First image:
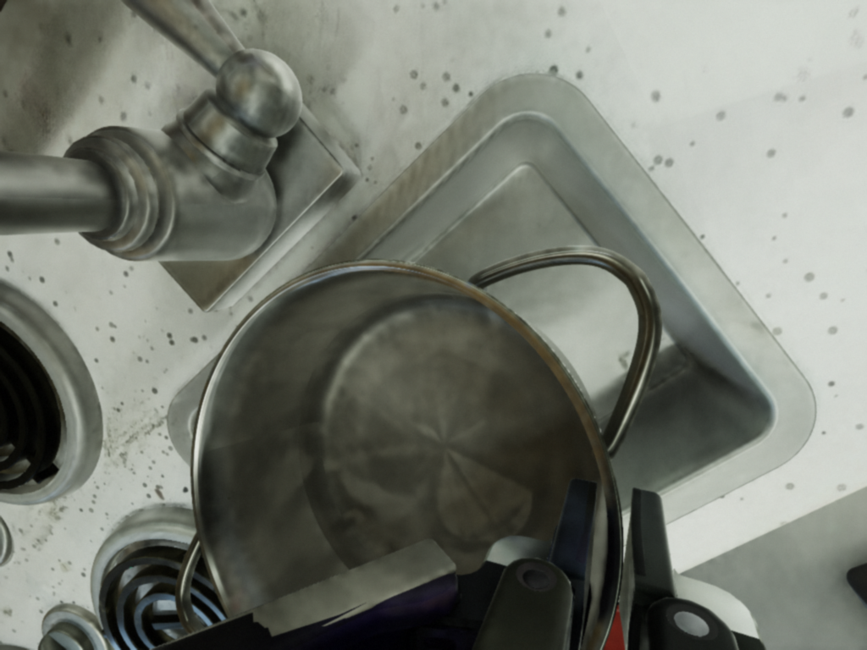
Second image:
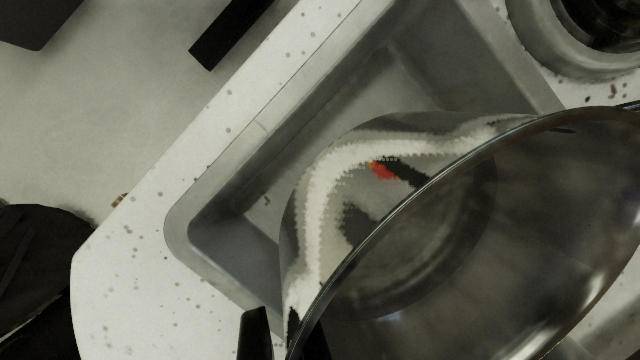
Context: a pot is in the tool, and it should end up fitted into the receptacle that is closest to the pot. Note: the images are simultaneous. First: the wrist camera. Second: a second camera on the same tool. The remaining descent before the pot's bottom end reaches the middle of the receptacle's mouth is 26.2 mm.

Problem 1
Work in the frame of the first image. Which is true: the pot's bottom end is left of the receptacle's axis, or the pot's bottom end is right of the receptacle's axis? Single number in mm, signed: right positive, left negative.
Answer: 4

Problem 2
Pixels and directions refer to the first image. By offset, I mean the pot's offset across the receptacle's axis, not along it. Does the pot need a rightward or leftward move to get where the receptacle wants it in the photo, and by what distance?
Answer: Leftward, 4 mm

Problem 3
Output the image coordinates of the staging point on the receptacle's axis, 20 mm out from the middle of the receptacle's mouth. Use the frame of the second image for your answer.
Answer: [389, 206]

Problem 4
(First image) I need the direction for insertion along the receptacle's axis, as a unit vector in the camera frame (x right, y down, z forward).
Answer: [0.19, -0.25, 0.95]

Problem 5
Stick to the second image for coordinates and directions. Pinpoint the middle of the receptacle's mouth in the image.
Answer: [378, 197]

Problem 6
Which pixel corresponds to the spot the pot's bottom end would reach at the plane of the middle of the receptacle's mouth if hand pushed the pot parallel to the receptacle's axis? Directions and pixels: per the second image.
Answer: [369, 205]

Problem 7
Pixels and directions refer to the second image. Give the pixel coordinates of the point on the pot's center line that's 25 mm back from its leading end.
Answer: [412, 248]

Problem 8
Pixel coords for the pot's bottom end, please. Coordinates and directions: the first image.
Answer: [445, 445]

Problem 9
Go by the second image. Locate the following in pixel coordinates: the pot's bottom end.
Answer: [382, 218]

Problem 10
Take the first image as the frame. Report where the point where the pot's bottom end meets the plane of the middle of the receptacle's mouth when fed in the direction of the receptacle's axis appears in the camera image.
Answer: [455, 416]

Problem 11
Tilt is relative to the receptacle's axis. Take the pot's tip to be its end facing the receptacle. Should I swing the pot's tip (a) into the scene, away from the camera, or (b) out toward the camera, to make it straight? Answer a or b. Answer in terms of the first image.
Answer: b

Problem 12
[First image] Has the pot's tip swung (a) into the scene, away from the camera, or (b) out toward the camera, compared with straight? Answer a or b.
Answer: a

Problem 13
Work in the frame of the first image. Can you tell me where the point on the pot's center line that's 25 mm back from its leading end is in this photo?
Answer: [418, 463]

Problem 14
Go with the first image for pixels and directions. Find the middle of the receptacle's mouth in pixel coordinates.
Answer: [442, 425]

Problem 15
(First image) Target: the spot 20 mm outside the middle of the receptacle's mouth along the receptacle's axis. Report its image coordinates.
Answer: [433, 447]

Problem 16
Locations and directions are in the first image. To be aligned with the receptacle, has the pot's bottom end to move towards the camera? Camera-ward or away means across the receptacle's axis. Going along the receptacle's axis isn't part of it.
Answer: No

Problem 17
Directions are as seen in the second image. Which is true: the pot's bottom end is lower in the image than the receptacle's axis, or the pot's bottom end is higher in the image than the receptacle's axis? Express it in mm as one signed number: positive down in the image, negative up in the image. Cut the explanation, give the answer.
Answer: 5

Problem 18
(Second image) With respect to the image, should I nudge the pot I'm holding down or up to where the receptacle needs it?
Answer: up
